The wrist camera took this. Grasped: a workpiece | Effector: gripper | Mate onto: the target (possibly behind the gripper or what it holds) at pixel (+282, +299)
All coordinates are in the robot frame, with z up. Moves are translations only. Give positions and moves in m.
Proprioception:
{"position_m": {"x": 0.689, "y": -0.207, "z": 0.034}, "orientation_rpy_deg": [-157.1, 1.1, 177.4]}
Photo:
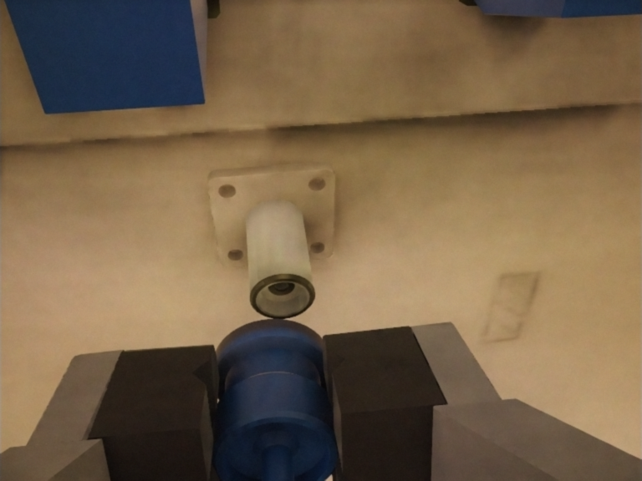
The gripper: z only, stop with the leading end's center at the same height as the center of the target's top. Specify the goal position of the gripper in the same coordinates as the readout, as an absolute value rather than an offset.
{"x": 0.689, "y": -0.207, "z": 0.027}
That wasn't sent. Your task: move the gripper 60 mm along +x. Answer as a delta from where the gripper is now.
{"x": 0.060, "y": 0.000, "z": 0.000}
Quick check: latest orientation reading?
[-157.1, 1.1, 177.4]
